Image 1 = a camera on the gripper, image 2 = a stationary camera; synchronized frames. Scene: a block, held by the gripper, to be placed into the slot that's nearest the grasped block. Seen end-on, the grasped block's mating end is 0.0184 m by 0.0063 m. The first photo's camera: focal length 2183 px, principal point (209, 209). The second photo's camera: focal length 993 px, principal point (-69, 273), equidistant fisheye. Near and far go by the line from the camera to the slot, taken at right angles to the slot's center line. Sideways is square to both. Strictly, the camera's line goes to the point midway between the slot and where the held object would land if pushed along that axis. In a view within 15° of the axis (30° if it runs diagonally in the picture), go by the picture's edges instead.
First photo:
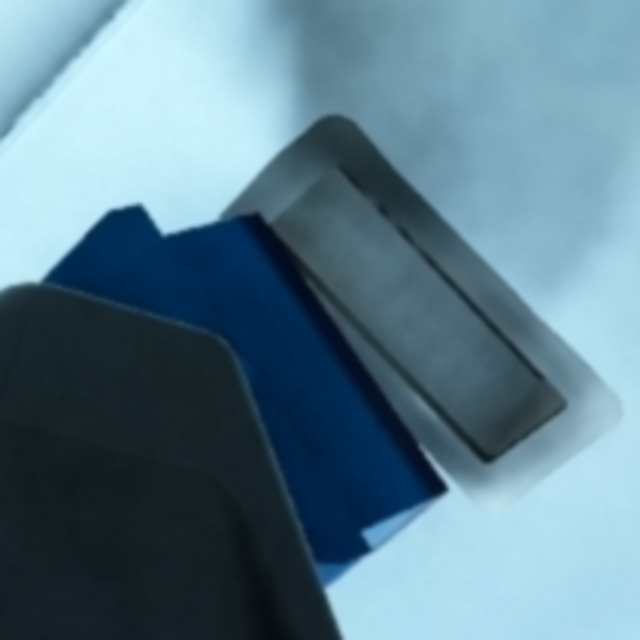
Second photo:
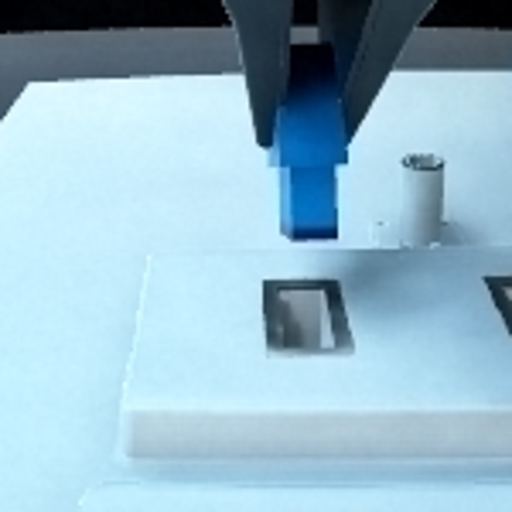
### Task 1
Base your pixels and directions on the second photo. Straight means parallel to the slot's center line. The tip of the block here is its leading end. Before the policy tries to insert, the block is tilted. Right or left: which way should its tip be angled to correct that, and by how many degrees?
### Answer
Left, 2 degrees

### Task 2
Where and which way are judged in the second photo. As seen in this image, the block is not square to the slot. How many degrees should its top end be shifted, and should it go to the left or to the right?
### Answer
2 degrees, to the right

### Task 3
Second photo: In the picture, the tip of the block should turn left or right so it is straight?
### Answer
left

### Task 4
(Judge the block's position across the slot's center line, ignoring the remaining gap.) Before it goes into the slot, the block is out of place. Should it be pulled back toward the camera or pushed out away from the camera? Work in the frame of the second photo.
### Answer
Pulled back

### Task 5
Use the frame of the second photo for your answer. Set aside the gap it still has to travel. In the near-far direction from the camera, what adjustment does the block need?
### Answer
Move it nearer the camera.

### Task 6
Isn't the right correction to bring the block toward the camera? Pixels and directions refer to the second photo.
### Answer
Yes

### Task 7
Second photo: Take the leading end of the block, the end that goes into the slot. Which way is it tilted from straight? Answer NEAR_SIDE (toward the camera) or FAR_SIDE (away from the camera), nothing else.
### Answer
NEAR_SIDE

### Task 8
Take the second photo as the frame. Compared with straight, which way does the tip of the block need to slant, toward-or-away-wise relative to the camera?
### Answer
Away from the camera
